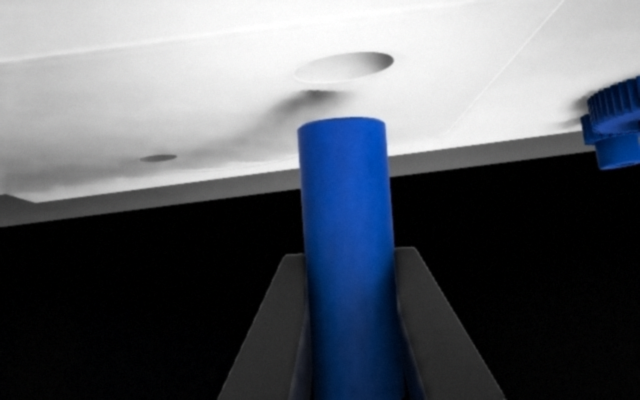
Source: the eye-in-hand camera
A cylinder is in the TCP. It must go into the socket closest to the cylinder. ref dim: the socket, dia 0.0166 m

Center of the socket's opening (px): (343, 68)
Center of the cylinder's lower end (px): (341, 124)
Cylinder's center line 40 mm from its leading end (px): (355, 345)
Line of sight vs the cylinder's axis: 80 degrees
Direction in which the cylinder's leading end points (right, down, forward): [-0.06, -1.00, 0.07]
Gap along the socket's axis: 7.1 mm
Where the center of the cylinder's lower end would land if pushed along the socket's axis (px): (335, 87)
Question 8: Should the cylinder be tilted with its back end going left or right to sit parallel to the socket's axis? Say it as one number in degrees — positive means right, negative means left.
4
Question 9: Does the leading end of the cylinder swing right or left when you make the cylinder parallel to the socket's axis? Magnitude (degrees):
Left, 4 degrees
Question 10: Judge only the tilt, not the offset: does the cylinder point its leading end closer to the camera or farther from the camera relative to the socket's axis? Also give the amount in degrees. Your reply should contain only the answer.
Closer, 2 degrees
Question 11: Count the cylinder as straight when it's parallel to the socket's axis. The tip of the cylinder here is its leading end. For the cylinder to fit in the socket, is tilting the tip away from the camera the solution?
Yes
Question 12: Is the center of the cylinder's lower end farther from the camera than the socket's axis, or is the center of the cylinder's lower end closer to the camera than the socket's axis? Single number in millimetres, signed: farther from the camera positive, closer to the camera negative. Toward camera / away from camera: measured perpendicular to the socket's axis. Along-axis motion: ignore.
11.3
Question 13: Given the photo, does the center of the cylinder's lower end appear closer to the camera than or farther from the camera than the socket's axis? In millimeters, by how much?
Farther, 11.3 mm
